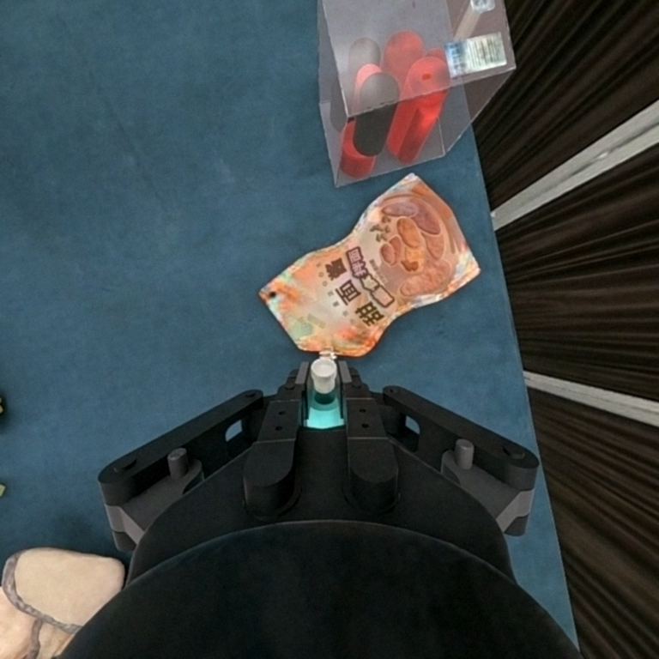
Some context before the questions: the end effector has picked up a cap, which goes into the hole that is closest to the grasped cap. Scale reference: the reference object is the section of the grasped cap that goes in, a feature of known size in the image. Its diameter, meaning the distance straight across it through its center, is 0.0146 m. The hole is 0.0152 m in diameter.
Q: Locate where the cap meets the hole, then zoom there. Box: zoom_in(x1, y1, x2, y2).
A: zoom_in(260, 330, 360, 430)
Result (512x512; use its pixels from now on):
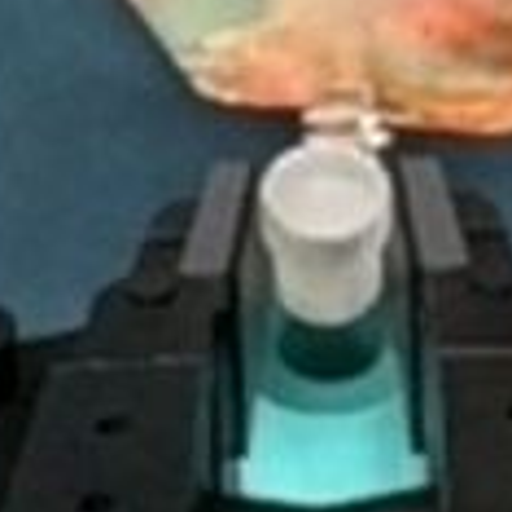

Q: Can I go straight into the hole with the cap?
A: No. Swing the cap's rear end 13° away from the camera, pivoting on its leading end. Move the cap 3.1 mm towards the camera. Then guide it straight in.

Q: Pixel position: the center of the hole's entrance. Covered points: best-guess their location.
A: [330, 343]

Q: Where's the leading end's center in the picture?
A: [328, 282]

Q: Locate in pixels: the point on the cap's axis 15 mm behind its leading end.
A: [325, 210]

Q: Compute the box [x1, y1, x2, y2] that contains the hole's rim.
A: [276, 307, 384, 383]

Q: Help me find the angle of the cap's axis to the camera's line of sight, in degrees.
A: 38°

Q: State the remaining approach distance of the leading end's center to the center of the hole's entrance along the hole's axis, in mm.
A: 8.3 mm

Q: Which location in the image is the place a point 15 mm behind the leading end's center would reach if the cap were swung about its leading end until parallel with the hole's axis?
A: [326, 192]

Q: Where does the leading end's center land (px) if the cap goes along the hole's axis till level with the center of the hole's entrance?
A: [329, 328]
